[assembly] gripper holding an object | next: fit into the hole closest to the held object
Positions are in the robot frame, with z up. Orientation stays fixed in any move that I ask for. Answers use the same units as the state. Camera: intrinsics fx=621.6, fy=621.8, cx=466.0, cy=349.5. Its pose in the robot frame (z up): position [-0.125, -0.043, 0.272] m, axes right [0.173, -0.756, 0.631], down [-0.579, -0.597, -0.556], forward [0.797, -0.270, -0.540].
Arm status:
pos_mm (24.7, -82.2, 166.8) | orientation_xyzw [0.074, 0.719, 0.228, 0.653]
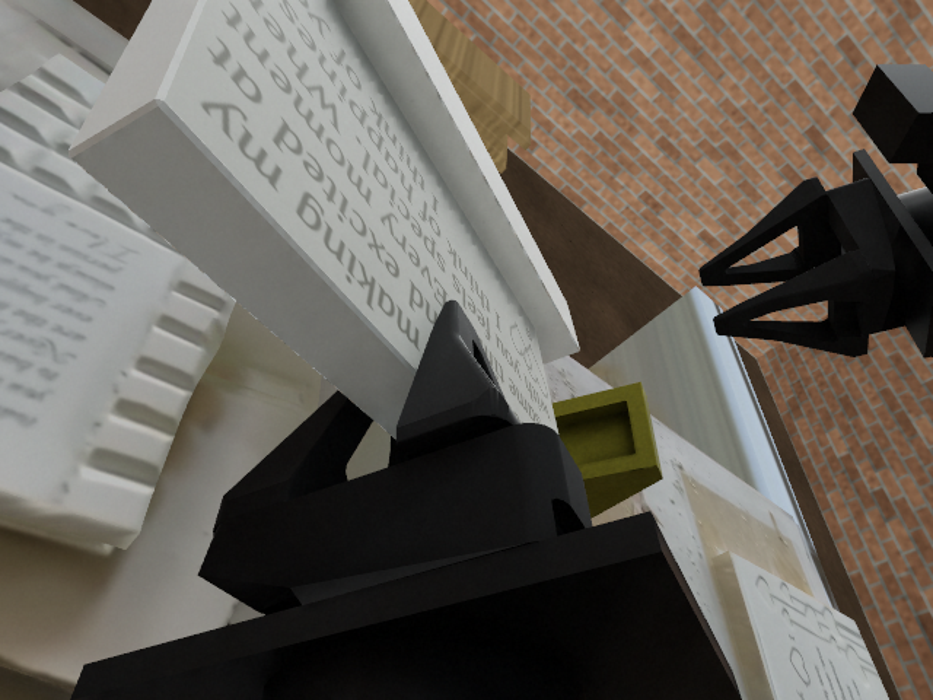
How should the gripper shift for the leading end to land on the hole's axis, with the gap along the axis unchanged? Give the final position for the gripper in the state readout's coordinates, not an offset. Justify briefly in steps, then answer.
Now at (24.7, -82.2, 166.8)
Move by (2.6, -0.3, 2.1)
x: 24.7 + 2.6 = 27.3
y: -82.2 - 0.3 = -82.5
z: 166.8 + 2.1 = 168.9
=> (27.3, -82.5, 168.9)
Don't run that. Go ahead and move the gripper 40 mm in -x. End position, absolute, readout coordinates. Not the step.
(-15.3, -82.2, 166.8)
